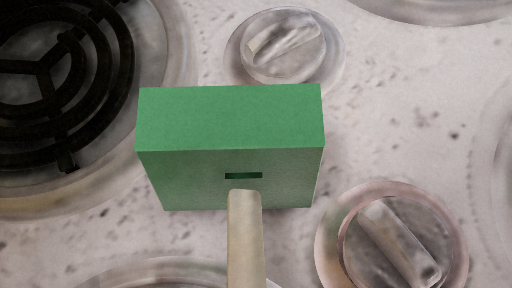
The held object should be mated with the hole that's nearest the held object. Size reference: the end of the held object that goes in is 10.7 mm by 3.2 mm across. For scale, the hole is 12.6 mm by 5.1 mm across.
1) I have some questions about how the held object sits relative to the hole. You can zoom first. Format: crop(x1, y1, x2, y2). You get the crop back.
crop(190, 138, 340, 288)
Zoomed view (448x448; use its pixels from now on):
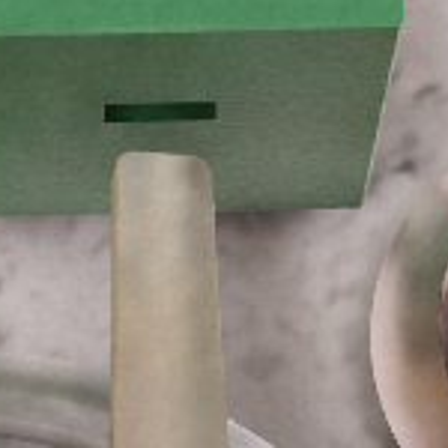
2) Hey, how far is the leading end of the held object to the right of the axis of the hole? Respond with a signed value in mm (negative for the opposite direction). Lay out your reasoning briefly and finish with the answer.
Leading end at (161, 160), hole at (159, 112)
Gap along the axis ≈ 6.6 mm
Pushed straight in, it lands at (161, 103)
Its miss has a component of 2.1 px to the right
Scale that way ≈ 9.08 px/mm
Offset = 2.1 / 9.08 = 0.2 mm
=> 0.2
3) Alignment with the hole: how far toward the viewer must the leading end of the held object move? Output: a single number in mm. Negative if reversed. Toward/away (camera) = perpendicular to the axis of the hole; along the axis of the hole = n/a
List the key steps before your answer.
Leading end at (161, 160), hole at (159, 112)
Gap along the axis ≈ 6.6 mm
Pushed straight in, it lands at (161, 103)
Its miss has a component of 8.5 px toward the viewer
Scale that way ≈ 3.62 px/mm
Offset = 8.5 / 3.62 = 2.3 mm
=> -2.3
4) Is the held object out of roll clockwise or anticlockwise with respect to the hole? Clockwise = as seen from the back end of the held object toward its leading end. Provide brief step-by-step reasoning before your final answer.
Across its leading end, its midline runs from (114, 157) to (208, 163)
Matched to the hole, that would run from (114, 160) to (209, 159)
So it's rolled about 10° clockwise
=> clockwise
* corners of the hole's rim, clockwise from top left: (100, 104), (216, 101), (216, 120), (103, 122)
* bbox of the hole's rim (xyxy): [100, 101, 216, 122]
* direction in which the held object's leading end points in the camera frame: [-0.01, -0.85, 0.52]
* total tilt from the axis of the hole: 5 degrees
